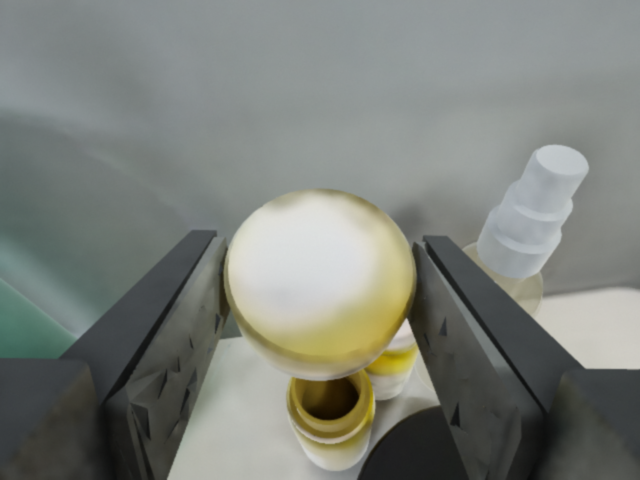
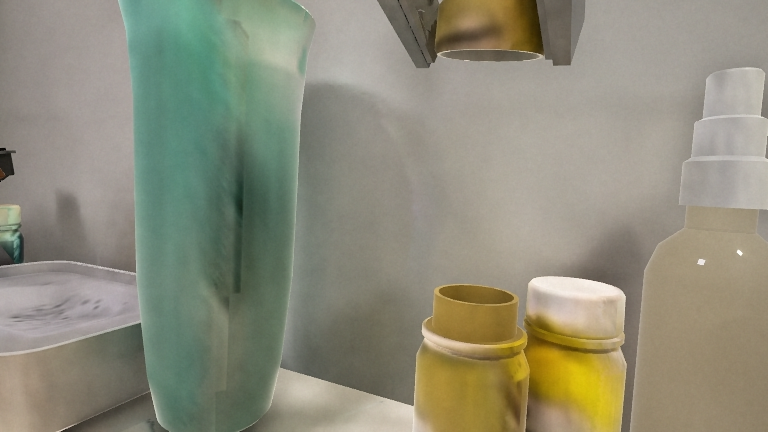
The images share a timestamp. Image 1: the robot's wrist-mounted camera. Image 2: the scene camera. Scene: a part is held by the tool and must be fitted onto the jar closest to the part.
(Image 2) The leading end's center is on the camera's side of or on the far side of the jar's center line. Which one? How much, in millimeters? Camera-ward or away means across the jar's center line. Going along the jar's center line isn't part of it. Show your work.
Image 2: leading end at (488,56), jar at (475,293)
Image 1: leading end at (318,294), jar at (328,384)
Let g be the gap along the axis, d the offset away from image 2's camera, and s the offset to the right in image 2
s ≈ -0.5 mm
In image 2 it looks 68.5 mm out along the axis: 0.97 g + 0.24 d = 68.5
In image 1 it looks 16.2 mm out along the axis: 0.3 g + 0.93 d + 0.2 s = 16.2
Solving: g = 72.0 mm, d = -5.7 mm
Answer: 5.7 mm to the camera's side
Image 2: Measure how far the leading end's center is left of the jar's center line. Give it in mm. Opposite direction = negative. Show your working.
Leading end at (488,56), jar at (475,293)
Gap along the axis ≈ 71.9 mm
Pushed straight on, it lands at (473,298)
Its miss has a component of 1.5 px left
Scale that way ≈ 3.31 px/mm
Offset = 1.5 / 3.31 = 0.5 mm
Answer: +0.5
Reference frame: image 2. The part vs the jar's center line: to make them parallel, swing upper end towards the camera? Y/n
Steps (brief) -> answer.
If it were straight, the part would be seen about 107° from end-on
It's seen about 96° from end-on
Its upper end leans 107 - 96 = 11° towards the camera, so its leading end points away from the camera
Answer: No
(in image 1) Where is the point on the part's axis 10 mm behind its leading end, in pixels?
(320,273)
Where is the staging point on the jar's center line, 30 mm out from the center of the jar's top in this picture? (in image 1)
(323,351)
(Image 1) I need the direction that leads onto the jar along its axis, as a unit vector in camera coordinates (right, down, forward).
[0.06, 0.62, 0.78]
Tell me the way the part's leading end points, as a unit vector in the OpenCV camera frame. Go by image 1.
[-0.03, 0.49, 0.87]
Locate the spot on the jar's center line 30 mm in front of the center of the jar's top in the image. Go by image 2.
(481,199)
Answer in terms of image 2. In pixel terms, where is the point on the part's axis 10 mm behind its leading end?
(492,19)
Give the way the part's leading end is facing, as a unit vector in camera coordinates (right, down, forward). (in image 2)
[-0.04, 0.97, 0.25]
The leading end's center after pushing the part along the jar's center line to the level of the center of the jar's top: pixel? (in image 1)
(332,400)
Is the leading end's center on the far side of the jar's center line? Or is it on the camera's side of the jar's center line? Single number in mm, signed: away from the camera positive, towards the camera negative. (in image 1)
-5.6
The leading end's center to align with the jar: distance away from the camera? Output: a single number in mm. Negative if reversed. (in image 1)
+5.6
